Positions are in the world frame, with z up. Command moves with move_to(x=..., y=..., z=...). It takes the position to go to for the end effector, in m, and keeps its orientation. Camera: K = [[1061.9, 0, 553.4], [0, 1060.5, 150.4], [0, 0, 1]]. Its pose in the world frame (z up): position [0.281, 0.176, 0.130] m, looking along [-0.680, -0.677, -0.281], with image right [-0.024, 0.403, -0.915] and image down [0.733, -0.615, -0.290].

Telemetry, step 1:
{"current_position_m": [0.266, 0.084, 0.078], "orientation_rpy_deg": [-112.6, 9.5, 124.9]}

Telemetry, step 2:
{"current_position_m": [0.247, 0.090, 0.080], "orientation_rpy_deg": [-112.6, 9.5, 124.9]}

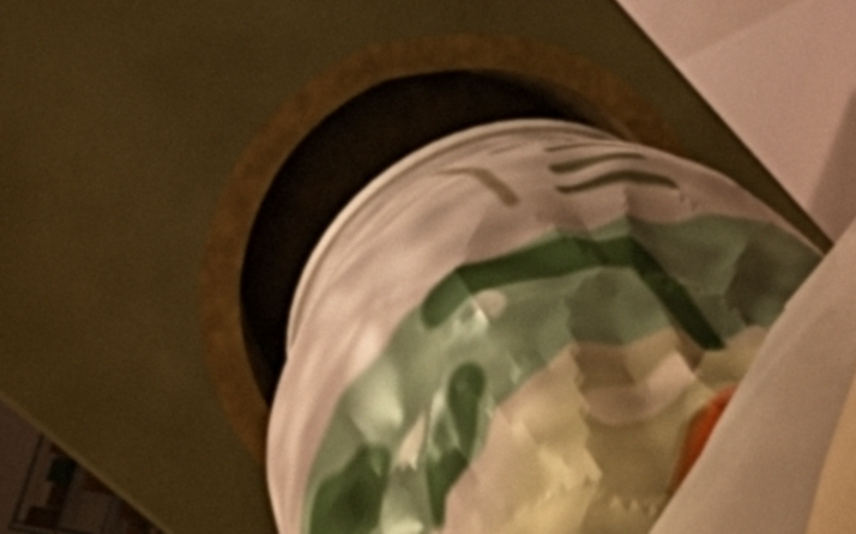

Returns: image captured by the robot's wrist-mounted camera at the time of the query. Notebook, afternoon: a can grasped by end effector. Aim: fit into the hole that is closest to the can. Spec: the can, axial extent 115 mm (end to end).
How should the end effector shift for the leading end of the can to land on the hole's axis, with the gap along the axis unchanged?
move_to(x=0.247, y=0.090, z=0.080)
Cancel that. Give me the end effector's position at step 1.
[0.266, 0.084, 0.078]
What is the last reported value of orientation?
[-112.6, 9.5, 124.9]
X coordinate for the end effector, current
0.247 m
